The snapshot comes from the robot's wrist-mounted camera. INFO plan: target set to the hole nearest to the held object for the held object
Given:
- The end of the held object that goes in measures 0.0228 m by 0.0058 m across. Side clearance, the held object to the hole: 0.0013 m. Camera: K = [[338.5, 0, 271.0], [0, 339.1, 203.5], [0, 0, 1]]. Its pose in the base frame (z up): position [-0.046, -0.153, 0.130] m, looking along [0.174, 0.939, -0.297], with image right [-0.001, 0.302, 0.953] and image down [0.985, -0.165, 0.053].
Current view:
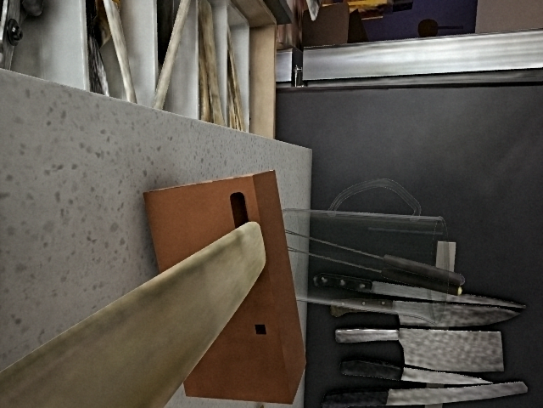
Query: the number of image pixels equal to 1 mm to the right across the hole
1.7
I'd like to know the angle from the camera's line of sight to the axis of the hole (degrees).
26 degrees
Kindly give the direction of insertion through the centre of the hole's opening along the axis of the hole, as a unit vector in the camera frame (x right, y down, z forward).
[0.30, -0.17, 0.94]
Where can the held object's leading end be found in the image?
(258, 241)
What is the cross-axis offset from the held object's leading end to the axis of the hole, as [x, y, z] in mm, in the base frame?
[-8.1, 0.0, -16.1]
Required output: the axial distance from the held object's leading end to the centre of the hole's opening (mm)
16.0 mm
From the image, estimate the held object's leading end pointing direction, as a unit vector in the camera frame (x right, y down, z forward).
[0.19, -0.11, 0.98]
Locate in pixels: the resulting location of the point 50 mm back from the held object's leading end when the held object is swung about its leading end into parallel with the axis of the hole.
(208, 281)
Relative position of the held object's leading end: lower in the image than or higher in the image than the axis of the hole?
lower
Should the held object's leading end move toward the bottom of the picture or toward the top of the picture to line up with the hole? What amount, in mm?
up, 8.1 mm
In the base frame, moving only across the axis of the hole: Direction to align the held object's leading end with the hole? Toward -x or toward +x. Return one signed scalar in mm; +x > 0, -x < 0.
-8.1
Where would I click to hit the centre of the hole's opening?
(240, 216)
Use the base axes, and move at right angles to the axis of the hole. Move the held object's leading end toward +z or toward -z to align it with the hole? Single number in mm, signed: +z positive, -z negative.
-16.1
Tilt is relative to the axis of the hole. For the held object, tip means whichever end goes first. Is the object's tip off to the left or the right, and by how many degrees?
The left, 7°
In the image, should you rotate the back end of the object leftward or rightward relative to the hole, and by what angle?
Leftward, 7°
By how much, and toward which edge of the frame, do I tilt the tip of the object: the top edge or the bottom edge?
3° toward the top edge
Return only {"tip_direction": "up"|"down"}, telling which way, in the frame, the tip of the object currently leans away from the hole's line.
{"tip_direction": "down"}
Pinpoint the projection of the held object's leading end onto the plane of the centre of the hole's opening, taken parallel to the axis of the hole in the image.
(269, 233)
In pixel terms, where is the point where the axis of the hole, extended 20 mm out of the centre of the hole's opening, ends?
(223, 224)
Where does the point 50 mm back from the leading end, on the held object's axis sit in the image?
(224, 274)
